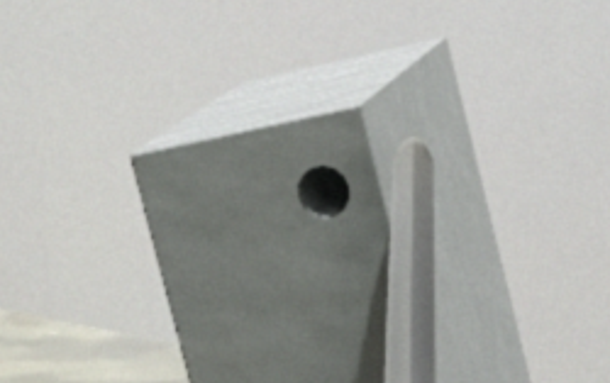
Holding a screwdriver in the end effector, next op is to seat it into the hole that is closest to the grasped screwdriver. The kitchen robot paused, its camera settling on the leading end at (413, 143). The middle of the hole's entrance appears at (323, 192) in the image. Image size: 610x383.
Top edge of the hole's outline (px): (323, 165)
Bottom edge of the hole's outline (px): (324, 218)
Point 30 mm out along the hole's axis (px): (251, 255)
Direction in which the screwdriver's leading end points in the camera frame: [-0.04, -0.33, 0.94]
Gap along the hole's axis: 1.6 mm
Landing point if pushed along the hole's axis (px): (417, 140)
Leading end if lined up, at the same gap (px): (320, 195)
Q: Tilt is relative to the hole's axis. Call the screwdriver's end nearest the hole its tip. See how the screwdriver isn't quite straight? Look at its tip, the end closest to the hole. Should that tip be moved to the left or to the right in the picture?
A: Right
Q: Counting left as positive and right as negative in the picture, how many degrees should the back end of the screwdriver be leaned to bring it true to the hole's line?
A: 10.5°
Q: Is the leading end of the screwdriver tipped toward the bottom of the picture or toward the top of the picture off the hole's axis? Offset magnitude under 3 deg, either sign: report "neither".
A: Up
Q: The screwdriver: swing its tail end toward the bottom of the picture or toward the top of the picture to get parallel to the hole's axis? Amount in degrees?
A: Up, 7.9 deg
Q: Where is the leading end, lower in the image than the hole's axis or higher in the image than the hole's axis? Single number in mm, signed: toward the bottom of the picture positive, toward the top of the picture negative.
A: -5.6
